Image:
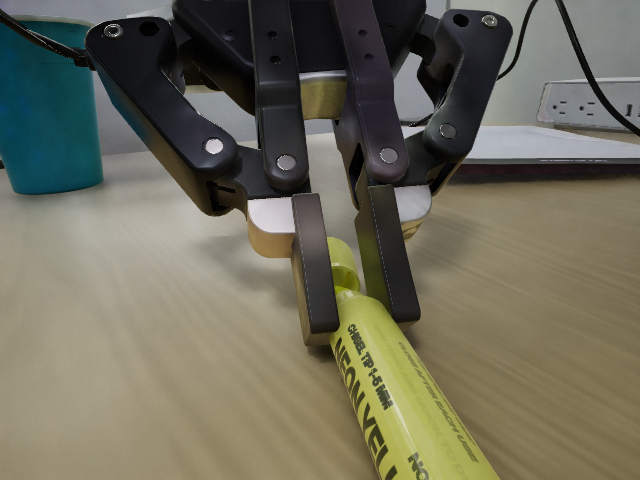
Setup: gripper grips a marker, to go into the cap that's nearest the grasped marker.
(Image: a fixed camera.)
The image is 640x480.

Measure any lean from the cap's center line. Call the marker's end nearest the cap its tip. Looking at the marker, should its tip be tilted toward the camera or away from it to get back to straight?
away
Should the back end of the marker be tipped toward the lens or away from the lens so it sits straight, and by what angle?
Toward the lens, 2°
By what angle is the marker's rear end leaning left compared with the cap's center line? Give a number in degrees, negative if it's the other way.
-3
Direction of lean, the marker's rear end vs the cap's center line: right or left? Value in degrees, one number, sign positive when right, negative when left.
3
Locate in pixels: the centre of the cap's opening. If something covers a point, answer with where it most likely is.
(336, 288)
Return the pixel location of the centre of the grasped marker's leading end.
(337, 289)
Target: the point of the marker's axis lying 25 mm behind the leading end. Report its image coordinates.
(357, 330)
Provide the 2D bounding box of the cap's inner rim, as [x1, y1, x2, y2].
[315, 268, 357, 307]
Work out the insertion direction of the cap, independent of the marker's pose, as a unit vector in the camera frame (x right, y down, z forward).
[-0.11, -0.31, 0.94]
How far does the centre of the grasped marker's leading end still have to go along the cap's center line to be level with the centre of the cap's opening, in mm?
1 mm
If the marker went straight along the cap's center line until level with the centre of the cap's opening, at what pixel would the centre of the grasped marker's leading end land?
(336, 288)
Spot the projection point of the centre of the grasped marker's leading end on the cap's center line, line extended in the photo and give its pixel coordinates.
(337, 289)
